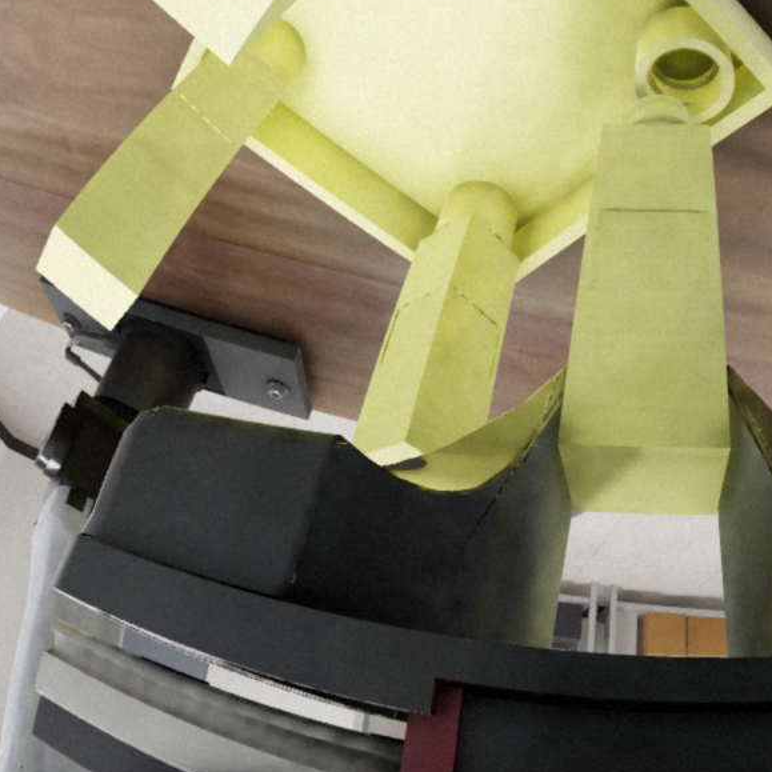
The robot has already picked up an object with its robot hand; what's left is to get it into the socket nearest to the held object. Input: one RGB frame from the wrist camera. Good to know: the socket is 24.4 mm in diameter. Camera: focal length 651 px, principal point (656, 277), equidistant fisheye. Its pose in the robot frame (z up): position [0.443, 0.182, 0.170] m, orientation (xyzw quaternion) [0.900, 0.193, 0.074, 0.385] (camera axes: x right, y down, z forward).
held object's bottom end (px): (658, 119)
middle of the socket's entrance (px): (684, 82)
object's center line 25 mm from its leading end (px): (656, 165)
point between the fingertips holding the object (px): (650, 357)
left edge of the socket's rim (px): (645, 83)
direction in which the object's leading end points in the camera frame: [0.02, -0.72, 0.69]
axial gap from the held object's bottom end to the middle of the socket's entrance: 4.1 mm
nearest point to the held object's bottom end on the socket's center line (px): (684, 89)
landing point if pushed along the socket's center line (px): (658, 113)
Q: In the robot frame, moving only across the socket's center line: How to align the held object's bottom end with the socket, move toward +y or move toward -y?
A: +y
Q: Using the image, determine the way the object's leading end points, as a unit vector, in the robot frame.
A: [0.01, 0.01, -1.00]
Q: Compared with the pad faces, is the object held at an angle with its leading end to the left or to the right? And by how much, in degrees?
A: 1 degree left
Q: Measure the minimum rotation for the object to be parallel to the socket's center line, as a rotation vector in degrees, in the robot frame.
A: [0, 0, 0]
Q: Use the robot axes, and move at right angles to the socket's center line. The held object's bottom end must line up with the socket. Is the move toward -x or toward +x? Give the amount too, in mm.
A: 2.8 mm +x
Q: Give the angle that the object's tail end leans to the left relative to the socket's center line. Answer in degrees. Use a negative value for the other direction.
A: 0
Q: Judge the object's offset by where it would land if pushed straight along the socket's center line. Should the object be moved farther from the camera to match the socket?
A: No
